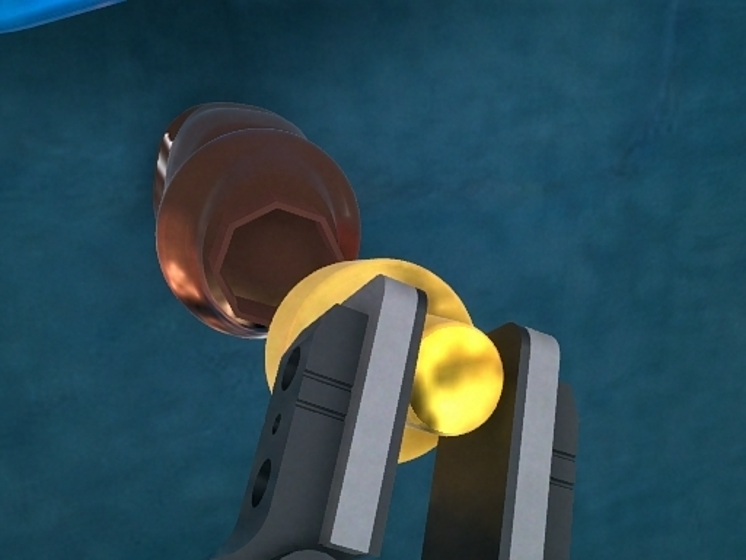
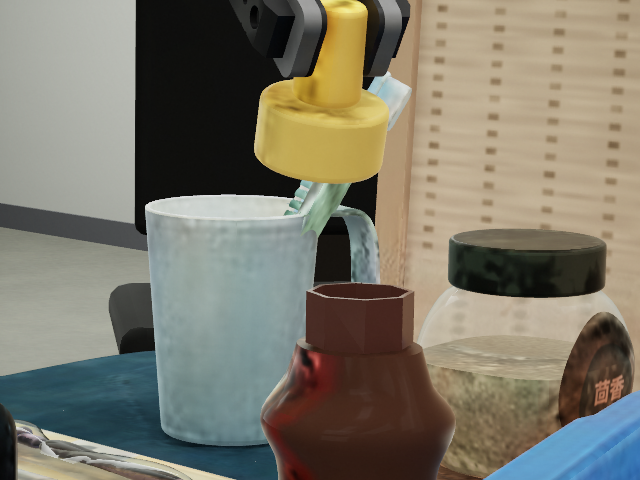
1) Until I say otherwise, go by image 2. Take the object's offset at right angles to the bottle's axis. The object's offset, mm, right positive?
-12.6 mm
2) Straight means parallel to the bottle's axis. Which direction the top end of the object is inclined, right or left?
It is inclined to the right.
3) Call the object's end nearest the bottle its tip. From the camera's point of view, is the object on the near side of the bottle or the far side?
The near side.
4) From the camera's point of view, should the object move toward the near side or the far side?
Toward the far side.
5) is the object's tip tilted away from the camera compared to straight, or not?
yes
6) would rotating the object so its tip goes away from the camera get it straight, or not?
no
